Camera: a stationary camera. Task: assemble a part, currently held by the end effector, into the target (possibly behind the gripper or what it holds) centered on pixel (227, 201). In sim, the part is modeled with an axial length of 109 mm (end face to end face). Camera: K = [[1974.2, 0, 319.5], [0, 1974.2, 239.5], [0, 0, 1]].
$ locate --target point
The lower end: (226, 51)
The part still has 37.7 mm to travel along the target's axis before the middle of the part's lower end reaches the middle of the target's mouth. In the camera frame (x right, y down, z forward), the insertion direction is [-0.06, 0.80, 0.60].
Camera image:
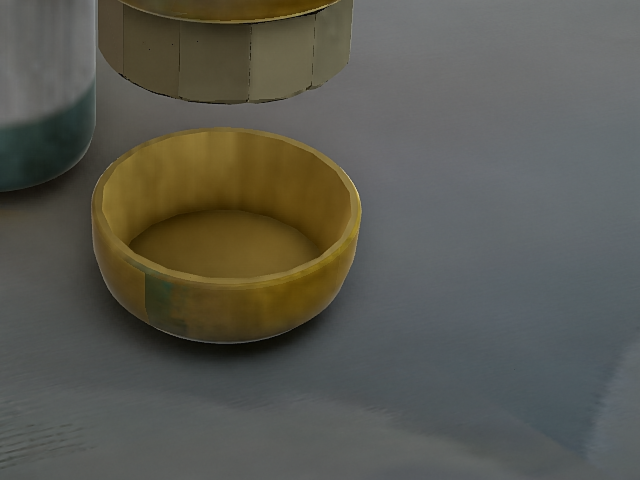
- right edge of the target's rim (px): (352, 207)
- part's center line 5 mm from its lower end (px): (226, 29)
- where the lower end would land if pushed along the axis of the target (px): (220, 193)
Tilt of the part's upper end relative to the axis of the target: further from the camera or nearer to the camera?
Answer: further
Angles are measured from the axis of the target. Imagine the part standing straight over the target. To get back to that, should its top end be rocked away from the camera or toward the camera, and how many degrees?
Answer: Toward the camera, 7 degrees.
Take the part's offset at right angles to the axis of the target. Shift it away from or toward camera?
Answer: Toward
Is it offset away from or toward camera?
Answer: Away
